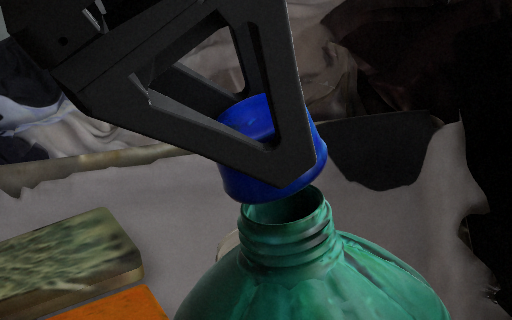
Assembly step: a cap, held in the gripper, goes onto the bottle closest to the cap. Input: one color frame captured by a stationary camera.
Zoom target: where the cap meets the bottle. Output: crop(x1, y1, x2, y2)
crop(190, 80, 360, 250)
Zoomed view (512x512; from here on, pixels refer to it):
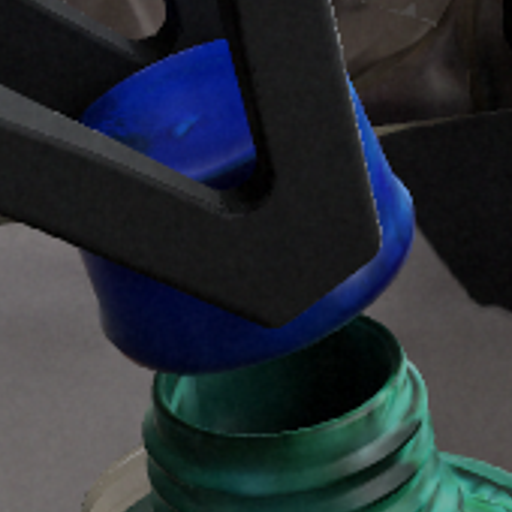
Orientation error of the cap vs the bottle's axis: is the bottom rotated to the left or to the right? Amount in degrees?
right, 12°
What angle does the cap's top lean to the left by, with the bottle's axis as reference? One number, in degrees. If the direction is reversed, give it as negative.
12
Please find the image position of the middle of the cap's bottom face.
x=261, y=275
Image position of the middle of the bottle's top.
x=277, y=370
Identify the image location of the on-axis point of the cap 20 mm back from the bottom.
x=194, y=119
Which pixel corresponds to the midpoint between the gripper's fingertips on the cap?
x=284, y=214
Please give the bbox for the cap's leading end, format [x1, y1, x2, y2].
[106, 177, 418, 378]
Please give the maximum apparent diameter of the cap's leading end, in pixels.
332 px
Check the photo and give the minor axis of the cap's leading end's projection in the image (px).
166 px
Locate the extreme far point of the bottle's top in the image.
x=266, y=305
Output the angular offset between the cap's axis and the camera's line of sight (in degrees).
60°
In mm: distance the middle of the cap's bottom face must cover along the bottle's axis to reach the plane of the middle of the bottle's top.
11.5 mm
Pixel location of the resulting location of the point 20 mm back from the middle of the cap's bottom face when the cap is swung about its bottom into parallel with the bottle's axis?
x=234, y=107
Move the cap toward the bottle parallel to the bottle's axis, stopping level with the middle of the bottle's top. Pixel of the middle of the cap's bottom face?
x=276, y=368
